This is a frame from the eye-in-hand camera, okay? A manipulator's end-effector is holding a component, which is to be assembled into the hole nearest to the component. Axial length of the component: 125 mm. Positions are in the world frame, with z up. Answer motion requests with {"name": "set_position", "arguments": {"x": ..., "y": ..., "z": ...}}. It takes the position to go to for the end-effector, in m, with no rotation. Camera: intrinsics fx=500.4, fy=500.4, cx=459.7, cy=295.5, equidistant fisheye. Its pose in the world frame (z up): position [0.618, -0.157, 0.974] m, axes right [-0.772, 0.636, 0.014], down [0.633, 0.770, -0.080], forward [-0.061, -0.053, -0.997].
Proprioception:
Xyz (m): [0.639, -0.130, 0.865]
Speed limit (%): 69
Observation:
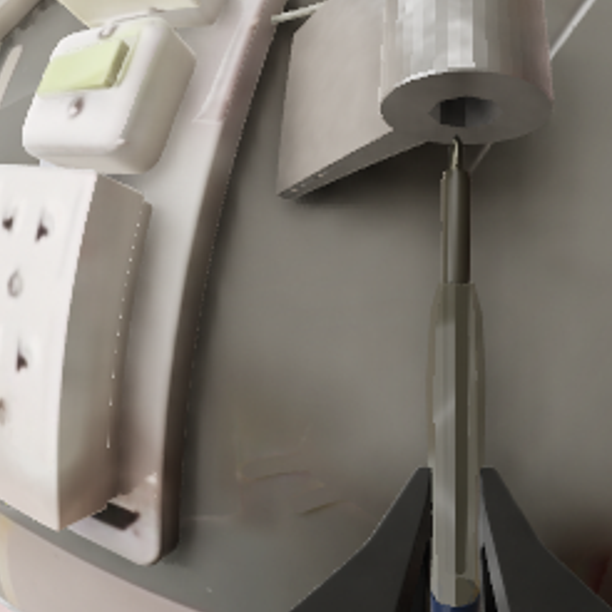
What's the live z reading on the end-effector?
0.865 m

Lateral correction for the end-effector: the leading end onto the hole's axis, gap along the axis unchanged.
{"name": "set_position", "arguments": {"x": 0.638, "y": -0.129, "z": 0.873}}
